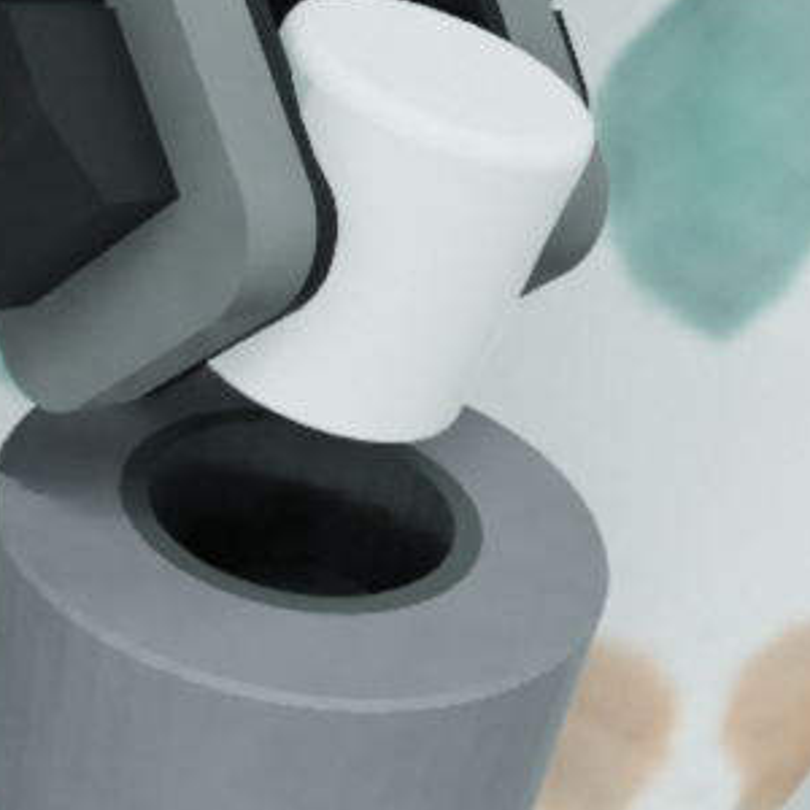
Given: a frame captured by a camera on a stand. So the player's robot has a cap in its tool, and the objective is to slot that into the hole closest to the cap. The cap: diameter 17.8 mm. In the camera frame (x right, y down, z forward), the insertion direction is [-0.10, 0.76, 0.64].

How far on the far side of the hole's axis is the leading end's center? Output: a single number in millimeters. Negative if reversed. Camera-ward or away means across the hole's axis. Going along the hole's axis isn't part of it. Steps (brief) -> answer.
Leading end at (319, 354), hole at (301, 503)
Gap along the axis ≈ 11.4 mm
Pushed straight in, it lands at (286, 514)
Its miss has a component of 13.8 px towards the camera
Scale that way ≈ 8.54 px/mm
Offset = 13.8 / 8.54 = 1.6 mm
Final answer: -1.6
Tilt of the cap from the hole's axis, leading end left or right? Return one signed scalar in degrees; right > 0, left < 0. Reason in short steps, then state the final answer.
Leading end at (319, 354)
10 mm back along its center line: (385, 204)
If it were straight, that would be at (351, 195)
The difference has a component of 34.7 px right
At about 17.99 px/mm, that's 34.7 / 17.99 = 1.9 mm
Its back end leans asin(1.9 / 10) = 11° that way, so its leading end points left
Final answer: -11
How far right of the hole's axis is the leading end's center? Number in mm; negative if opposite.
-0.8
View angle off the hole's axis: 58 degrees
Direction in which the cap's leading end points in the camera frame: [-0.29, 0.71, 0.64]
